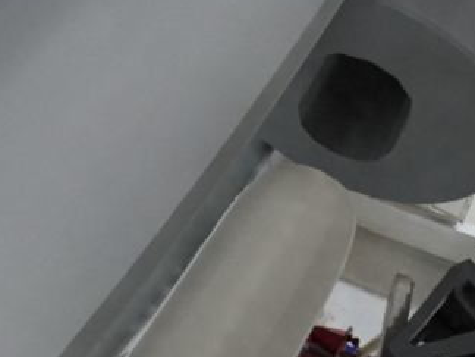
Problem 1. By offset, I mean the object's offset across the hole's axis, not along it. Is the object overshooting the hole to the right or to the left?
right
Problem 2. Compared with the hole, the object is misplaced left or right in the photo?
Right
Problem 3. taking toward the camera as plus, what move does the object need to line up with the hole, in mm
-2.7 mm
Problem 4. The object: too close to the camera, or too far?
Too close
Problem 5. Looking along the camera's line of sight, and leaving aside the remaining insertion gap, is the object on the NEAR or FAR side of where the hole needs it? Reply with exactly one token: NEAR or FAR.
NEAR
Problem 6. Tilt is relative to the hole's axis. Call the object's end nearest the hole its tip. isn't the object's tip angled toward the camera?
yes
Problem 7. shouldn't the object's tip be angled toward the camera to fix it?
no
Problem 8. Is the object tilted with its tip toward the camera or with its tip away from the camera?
It's tilted 3° with its tip toward the camera.
